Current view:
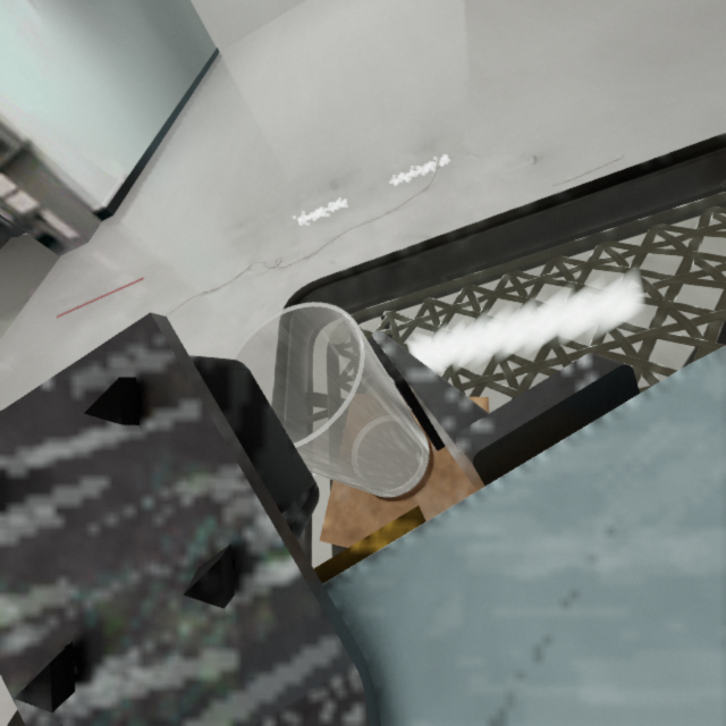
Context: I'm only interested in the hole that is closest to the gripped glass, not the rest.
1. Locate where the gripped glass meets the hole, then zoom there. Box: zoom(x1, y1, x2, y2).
zoom(180, 280, 460, 560)
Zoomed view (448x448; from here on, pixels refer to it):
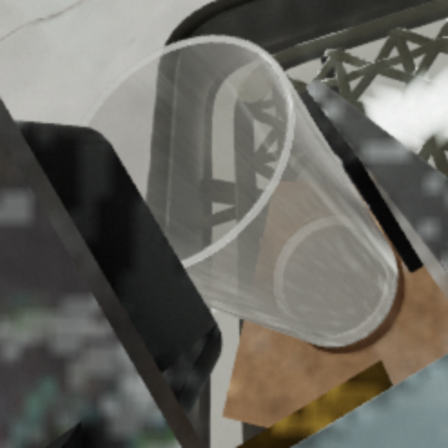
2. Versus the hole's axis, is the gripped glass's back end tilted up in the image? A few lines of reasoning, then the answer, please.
Leading end at (334, 278)
50 mm back along its center line: (290, 241)
If it were straight, that would be at (292, 235)
The difference has a component of 5.4 px down in the image
At about 2.89 px/mm, that's 5.4 / 2.89 = 1.9 mm
Its back end leans asin(1.9 / 50) = 2° that way, so its leading end points up in the image
Final answer: no
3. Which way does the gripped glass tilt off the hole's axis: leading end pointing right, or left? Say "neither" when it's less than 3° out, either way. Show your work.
Leading end at (334, 278)
50 mm back along its center line: (290, 241)
If it were straight, that would be at (292, 235)
The difference has a component of 2.6 px left
At about 2.87 px/mm, that's 2.6 / 2.87 = 0.9 mm
Its back end leans asin(0.9 / 50) = 1° that way, so its leading end points right
Final answer: neither
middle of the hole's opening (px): (340, 284)
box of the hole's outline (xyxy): [280, 224, 404, 353]
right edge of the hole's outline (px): (404, 278)
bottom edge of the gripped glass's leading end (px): (338, 347)
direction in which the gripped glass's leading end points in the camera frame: [0.36, 0.47, 0.80]
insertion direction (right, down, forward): [0.34, 0.51, 0.79]
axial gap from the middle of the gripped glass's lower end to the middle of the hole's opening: 8.8 mm
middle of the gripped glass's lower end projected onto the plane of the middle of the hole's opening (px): (340, 284)
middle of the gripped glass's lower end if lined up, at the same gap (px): (334, 278)
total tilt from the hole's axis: 2°
